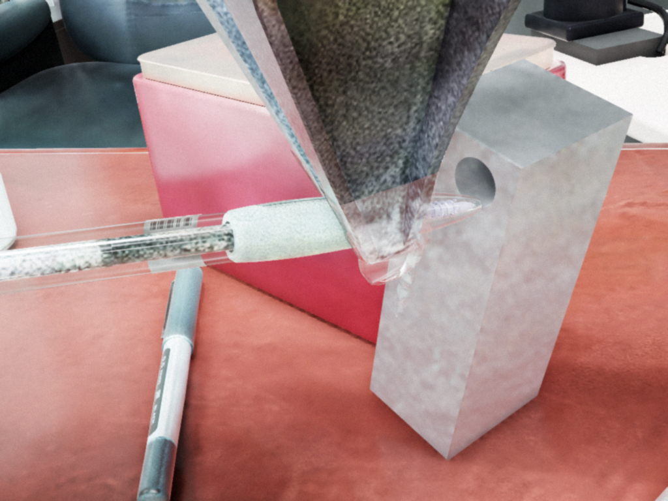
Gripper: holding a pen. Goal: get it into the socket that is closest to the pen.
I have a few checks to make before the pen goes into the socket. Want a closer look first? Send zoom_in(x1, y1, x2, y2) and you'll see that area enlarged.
zoom_in(410, 90, 560, 240)
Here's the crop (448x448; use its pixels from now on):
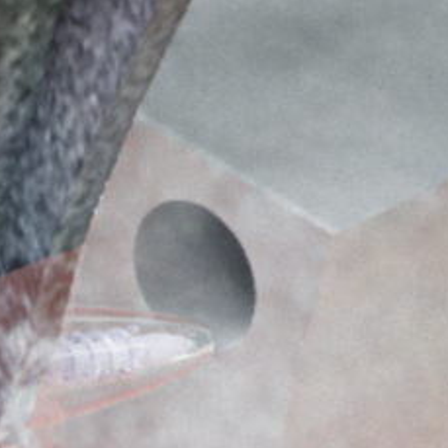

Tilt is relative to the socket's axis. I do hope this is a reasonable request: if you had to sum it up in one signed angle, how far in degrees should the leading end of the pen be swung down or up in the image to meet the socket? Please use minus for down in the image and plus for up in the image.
+16°

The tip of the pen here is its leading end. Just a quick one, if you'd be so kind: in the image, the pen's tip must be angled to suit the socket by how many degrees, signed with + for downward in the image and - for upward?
-16°

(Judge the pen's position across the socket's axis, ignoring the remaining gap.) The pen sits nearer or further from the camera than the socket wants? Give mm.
Nearer, 5.5 mm.

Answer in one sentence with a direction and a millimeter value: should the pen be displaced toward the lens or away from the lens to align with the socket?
It should be displaced 5.5 mm away from the lens.

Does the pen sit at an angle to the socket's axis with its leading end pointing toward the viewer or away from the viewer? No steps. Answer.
Toward

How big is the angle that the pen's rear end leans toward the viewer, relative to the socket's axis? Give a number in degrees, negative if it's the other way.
-8

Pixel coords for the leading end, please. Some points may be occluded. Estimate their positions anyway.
(205, 342)

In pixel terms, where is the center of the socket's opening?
(193, 276)

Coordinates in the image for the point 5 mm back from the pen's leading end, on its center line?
(145, 350)

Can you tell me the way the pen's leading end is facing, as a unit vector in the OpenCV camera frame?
[0.91, -0.13, 0.40]

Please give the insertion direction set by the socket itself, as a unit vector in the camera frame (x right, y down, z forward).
[0.76, -0.37, 0.54]

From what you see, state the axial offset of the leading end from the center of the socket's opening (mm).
6.9
